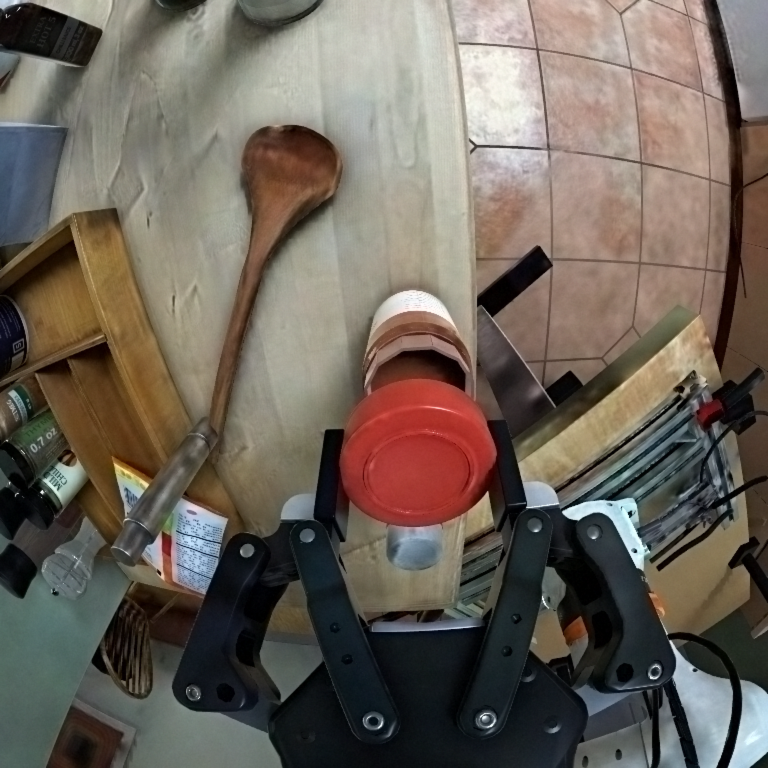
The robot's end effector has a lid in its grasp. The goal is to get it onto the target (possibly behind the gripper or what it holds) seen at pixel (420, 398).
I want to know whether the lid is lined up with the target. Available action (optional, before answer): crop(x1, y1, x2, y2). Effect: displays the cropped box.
crop(360, 330, 600, 570)
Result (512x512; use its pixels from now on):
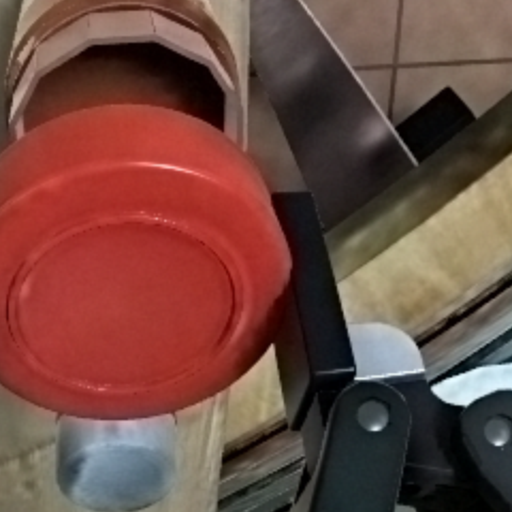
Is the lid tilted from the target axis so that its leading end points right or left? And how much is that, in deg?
1° left
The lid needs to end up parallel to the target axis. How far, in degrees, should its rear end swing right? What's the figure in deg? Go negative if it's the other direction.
-1
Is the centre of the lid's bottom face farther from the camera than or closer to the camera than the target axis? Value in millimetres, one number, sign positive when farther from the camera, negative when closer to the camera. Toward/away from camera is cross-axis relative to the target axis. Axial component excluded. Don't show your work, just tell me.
4.4
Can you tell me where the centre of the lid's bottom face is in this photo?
(119, 243)
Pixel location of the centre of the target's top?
(128, 145)
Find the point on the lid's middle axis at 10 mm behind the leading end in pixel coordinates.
(122, 278)
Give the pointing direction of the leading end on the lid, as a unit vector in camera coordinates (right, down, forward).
[0.02, -0.45, 0.89]
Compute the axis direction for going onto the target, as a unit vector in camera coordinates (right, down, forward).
[0.03, -0.45, 0.89]
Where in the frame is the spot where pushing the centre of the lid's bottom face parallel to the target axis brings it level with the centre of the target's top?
(114, 165)
